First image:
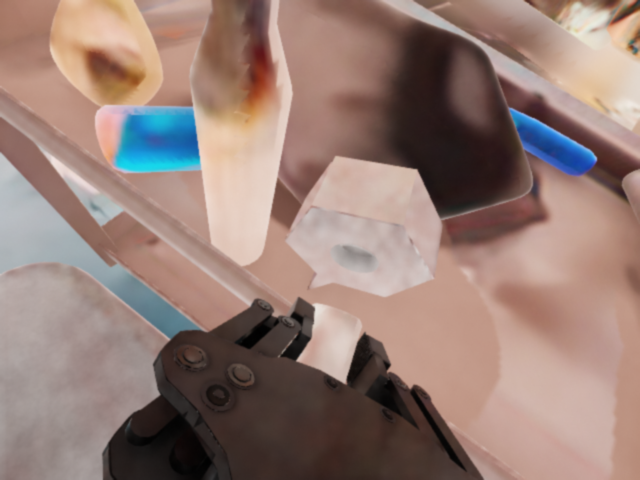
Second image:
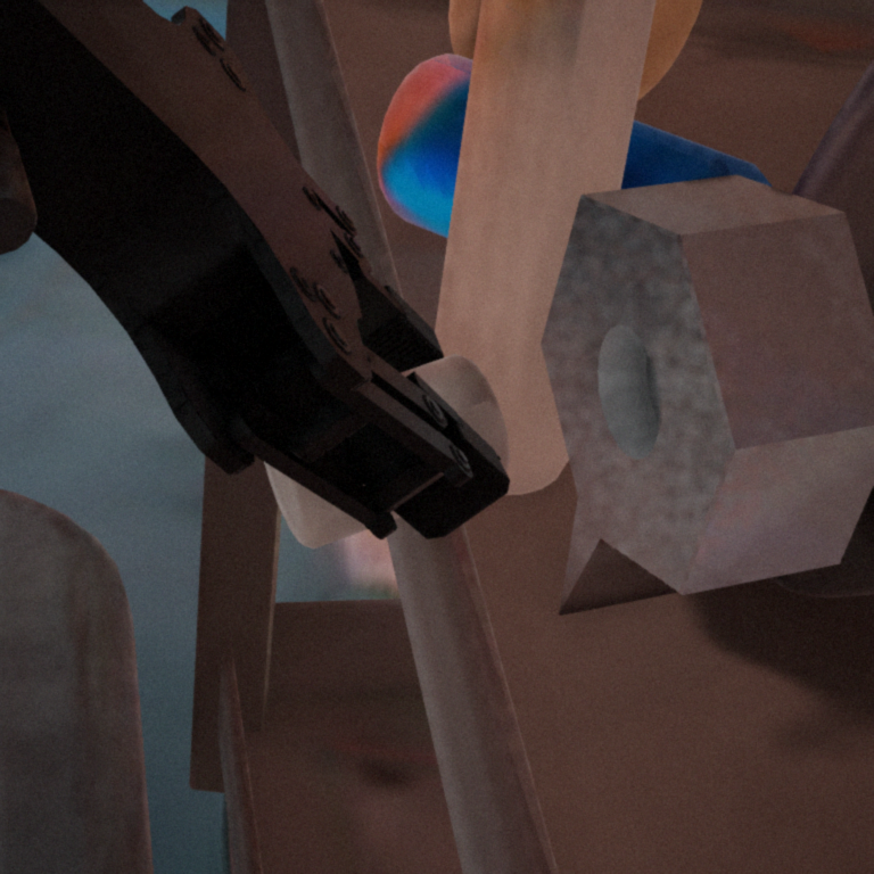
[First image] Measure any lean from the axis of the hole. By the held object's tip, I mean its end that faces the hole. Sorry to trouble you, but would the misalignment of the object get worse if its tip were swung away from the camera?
No

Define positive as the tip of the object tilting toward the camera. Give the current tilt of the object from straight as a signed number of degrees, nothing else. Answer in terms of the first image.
11

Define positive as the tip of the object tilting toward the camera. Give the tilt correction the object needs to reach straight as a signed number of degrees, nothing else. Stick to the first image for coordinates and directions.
-11
